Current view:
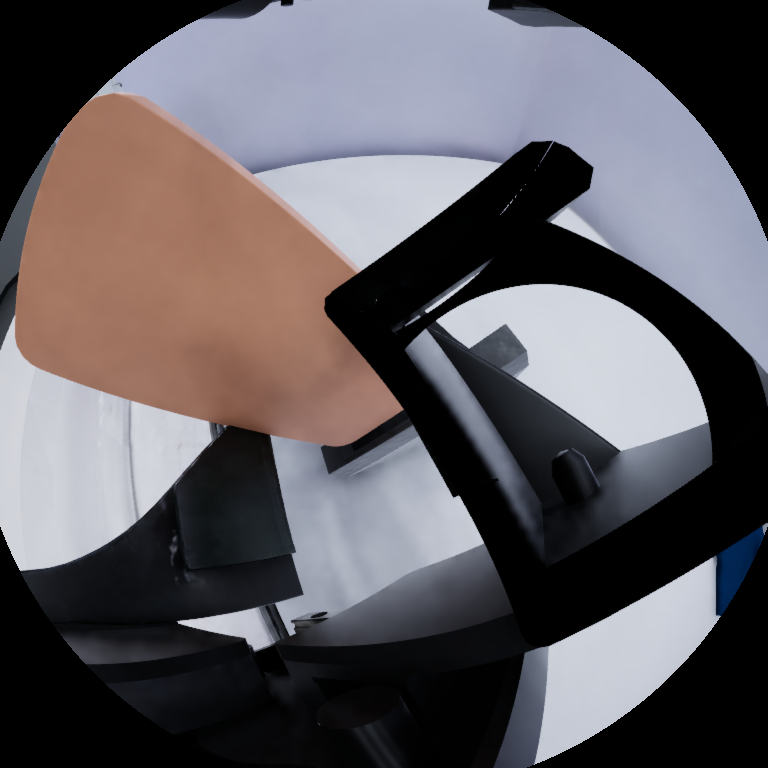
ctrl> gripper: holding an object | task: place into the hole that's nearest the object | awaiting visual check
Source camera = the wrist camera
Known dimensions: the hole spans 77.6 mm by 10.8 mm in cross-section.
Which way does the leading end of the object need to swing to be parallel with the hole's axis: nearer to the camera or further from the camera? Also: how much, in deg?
0°
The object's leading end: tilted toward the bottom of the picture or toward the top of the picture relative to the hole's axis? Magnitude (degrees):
1° up
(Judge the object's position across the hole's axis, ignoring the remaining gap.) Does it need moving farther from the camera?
No.
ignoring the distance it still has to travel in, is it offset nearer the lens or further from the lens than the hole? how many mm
further from the lens, 2.0 mm
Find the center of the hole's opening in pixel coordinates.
(403, 410)
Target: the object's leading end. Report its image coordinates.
(393, 407)
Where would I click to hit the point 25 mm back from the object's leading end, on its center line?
(366, 396)
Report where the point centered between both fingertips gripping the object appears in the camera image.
(295, 353)
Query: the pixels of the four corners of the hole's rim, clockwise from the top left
(348, 436), (458, 364), (468, 379), (354, 451)
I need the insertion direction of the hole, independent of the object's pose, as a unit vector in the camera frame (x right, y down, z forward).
[0.50, 0.29, 0.81]
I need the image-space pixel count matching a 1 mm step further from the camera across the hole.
1.6
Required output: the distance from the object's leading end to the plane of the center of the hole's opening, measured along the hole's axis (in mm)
8.1
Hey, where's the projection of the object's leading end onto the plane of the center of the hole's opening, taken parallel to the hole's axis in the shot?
(400, 410)
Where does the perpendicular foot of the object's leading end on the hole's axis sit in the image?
(396, 407)
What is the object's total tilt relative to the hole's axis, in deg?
1
